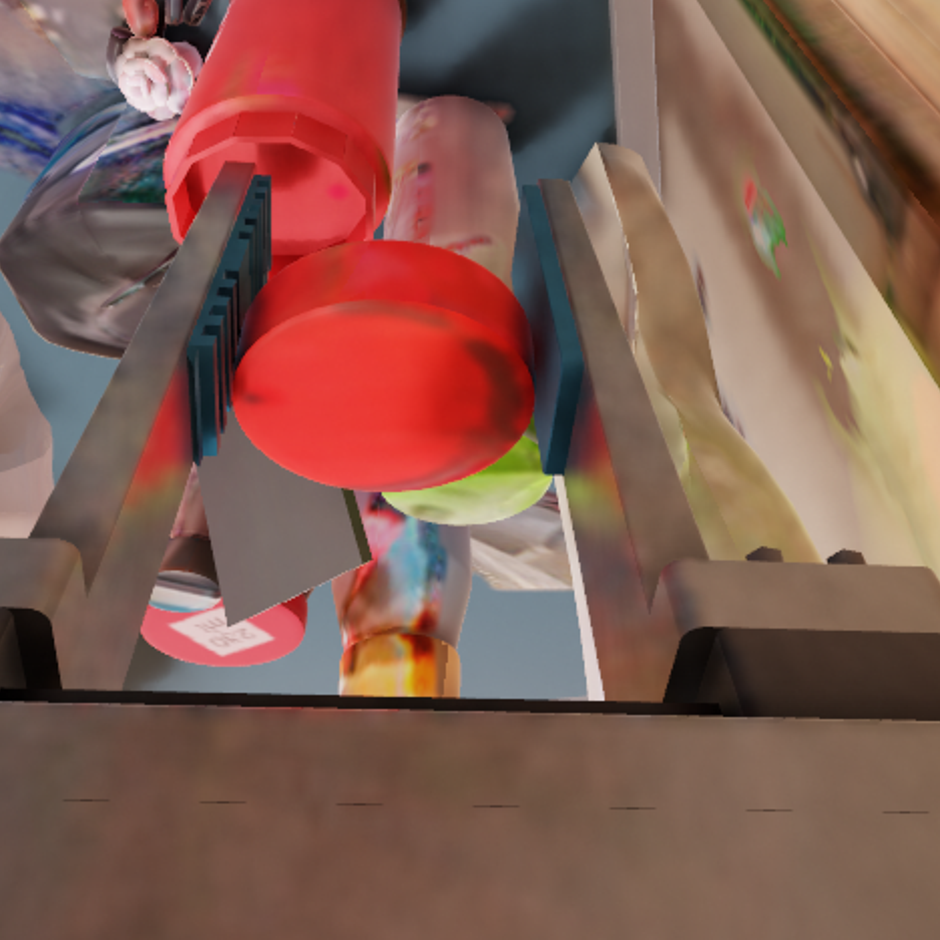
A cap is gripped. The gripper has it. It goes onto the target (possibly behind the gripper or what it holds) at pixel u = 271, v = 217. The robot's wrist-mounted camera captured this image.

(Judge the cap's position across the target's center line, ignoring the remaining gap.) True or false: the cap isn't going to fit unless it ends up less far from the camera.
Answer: False

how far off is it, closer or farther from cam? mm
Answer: closer, 5.0 mm

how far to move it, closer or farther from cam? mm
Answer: farther, 5.0 mm

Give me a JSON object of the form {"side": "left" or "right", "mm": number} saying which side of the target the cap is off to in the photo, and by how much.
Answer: {"side": "right", "mm": 23.8}
